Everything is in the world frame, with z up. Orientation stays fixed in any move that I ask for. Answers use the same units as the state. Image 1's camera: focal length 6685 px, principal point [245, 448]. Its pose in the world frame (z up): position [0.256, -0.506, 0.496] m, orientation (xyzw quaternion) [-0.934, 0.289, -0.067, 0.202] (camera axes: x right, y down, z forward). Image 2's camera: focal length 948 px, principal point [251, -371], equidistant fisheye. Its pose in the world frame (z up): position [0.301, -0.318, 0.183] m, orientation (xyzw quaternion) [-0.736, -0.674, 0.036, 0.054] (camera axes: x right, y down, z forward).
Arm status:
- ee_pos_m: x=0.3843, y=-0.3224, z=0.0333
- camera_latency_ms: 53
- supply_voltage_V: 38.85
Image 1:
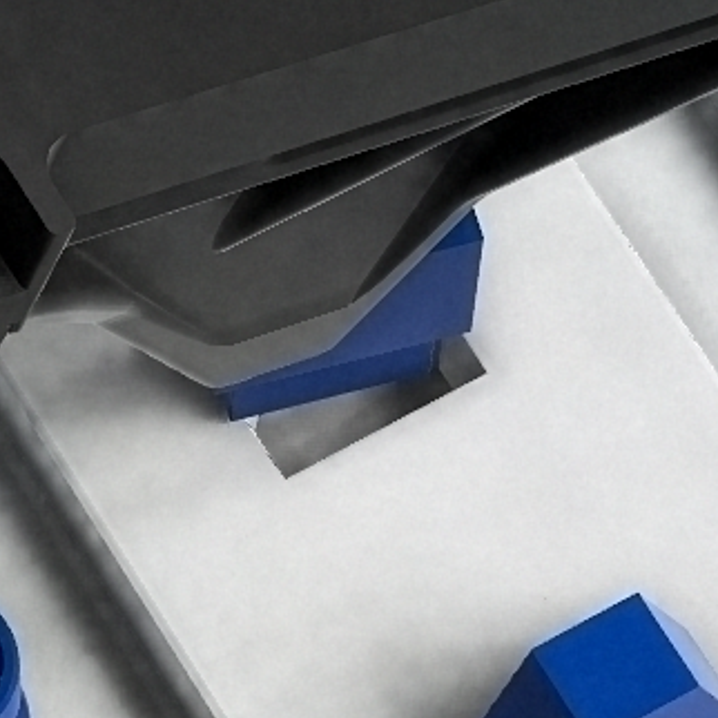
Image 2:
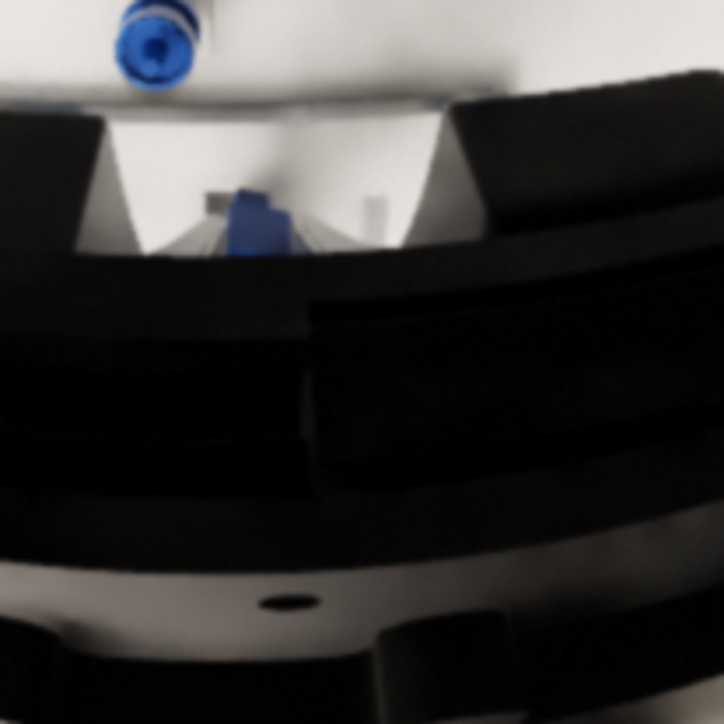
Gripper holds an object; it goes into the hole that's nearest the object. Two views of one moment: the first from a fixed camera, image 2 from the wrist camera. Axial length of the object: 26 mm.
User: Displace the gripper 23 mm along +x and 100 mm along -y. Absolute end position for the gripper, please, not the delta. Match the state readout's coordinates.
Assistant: x=0.4073, y=-0.4224, z=0.0333

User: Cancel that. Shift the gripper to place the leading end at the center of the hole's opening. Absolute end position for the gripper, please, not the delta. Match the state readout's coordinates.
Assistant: x=0.3858, y=-0.3254, z=0.0328
